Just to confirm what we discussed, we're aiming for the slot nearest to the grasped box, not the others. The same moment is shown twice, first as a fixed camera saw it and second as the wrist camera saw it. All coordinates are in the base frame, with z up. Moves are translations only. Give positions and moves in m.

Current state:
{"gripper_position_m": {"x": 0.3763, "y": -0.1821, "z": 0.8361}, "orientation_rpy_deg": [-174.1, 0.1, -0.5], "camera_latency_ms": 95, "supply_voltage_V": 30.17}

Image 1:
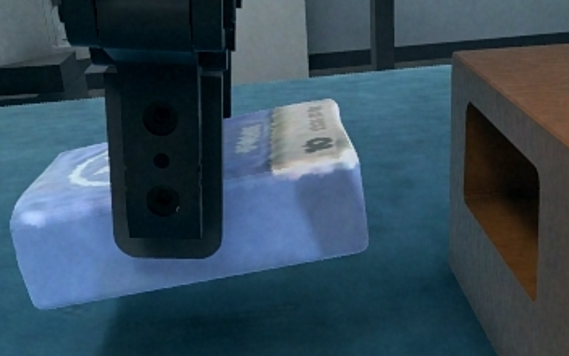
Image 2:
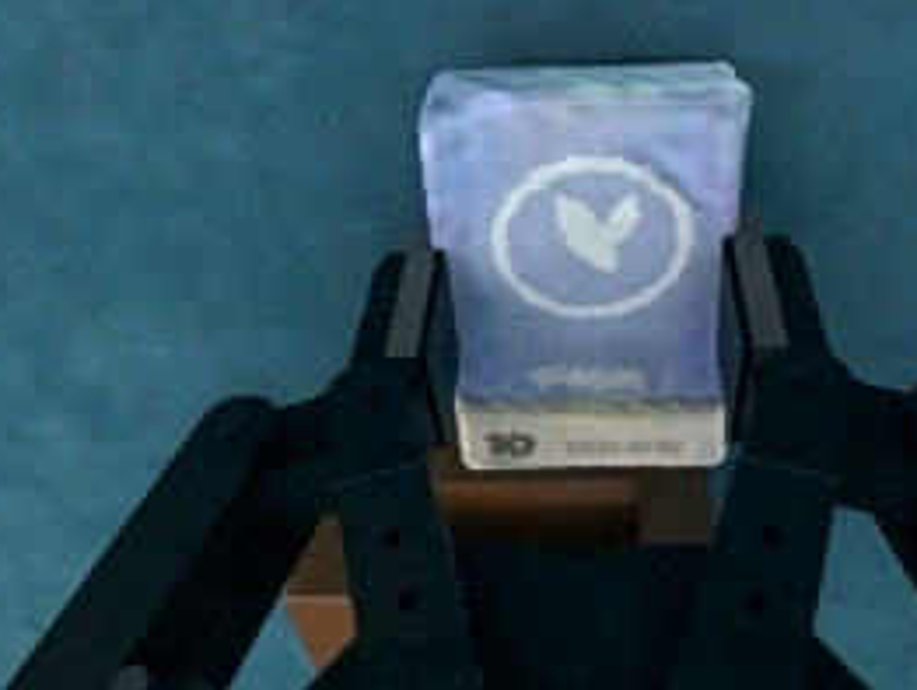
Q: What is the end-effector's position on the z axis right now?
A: 0.8361 m
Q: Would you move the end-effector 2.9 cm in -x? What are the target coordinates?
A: {"x": 0.3473, "y": -0.1821, "z": 0.8361}
